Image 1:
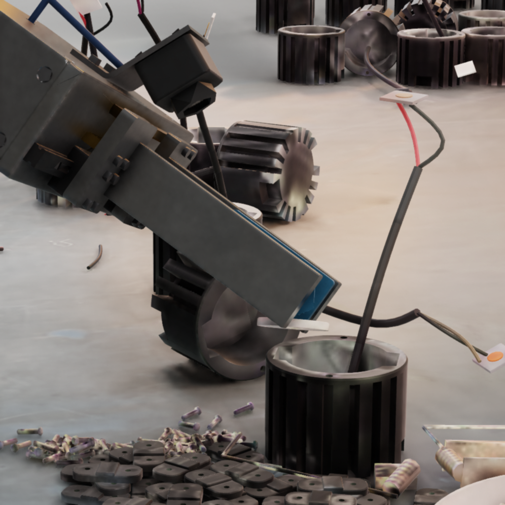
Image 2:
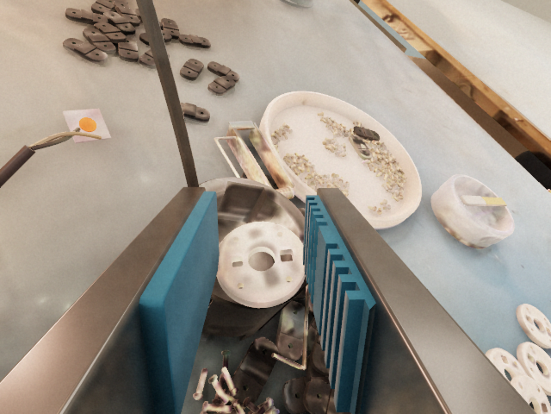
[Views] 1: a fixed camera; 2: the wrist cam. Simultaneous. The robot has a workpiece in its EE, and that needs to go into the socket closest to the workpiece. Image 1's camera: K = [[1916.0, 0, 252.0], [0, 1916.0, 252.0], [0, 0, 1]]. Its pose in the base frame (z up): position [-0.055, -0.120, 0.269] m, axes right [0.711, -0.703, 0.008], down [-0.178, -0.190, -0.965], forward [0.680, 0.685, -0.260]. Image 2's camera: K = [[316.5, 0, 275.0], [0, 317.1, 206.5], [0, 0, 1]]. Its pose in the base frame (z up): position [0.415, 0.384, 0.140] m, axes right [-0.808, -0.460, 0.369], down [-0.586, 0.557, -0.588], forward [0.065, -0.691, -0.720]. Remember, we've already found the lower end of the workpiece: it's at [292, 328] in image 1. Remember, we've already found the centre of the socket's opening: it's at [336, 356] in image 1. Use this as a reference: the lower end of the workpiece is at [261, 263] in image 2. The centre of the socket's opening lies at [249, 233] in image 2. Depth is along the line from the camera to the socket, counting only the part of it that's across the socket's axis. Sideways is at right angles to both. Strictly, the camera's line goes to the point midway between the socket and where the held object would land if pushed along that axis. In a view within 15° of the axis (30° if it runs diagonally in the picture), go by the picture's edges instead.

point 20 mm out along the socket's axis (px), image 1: [337, 302]
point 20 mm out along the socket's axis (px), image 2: [270, 197]
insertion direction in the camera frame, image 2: [-0.37, 0.59, 0.72]
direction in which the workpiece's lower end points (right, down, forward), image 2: [-0.03, 0.62, 0.79]
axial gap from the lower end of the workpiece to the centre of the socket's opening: 9.4 mm
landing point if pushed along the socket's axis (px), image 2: [251, 277]
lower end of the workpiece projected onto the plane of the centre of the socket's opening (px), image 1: [292, 353]

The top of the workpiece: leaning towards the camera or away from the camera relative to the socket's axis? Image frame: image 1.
away

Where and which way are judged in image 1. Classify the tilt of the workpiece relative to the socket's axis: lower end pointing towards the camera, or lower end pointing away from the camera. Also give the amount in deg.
20 degrees towards

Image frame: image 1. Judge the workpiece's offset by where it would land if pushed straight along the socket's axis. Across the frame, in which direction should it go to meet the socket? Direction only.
right

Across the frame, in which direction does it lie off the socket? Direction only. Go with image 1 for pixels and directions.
left

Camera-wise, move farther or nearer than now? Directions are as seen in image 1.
Nearer

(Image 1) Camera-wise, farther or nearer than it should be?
Farther
